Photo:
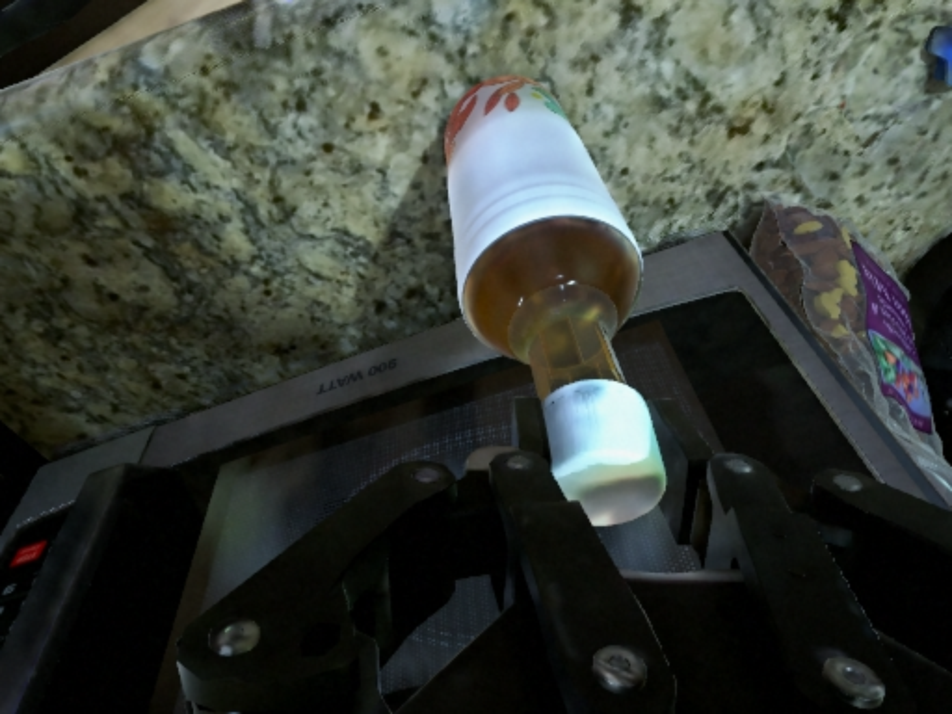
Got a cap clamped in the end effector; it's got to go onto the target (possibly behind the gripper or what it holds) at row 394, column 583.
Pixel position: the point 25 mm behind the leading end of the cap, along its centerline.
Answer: (603, 496)

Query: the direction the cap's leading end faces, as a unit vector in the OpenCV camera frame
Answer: [0.03, -0.66, 0.75]

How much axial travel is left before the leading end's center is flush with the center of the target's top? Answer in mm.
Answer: 10 mm

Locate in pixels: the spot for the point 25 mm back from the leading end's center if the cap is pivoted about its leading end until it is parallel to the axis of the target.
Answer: (615, 495)

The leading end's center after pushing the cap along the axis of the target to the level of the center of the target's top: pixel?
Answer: (583, 394)

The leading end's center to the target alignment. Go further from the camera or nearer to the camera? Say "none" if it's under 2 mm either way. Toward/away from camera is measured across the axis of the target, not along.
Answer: none

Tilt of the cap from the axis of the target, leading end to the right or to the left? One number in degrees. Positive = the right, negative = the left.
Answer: 6

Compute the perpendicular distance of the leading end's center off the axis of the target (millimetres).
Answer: 0 mm

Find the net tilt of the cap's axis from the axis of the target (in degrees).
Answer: 7 deg
